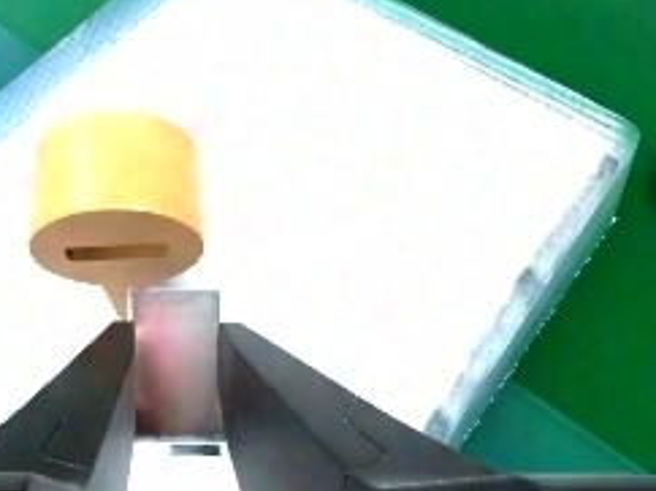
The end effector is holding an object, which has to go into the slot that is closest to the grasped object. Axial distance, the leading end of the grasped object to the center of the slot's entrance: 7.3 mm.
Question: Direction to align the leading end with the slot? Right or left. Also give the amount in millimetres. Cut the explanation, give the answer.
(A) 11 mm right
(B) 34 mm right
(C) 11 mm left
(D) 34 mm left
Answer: C

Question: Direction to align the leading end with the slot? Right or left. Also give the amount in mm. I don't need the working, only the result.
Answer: left, 11 mm

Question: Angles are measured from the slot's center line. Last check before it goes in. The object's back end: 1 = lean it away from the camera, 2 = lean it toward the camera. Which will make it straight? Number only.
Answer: 2

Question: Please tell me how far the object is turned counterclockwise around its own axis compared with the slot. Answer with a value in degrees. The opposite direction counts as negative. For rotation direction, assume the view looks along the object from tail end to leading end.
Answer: -5

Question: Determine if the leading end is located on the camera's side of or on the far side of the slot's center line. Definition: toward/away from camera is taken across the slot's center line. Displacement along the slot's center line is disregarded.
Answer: far side

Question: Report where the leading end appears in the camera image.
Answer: (172, 290)

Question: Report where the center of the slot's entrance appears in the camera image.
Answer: (116, 252)

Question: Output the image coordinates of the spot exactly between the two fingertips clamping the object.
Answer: (166, 348)

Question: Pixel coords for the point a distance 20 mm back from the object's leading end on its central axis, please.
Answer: (175, 393)

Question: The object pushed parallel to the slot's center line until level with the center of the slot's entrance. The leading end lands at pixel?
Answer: (171, 257)

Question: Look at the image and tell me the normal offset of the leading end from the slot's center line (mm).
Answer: 12 mm
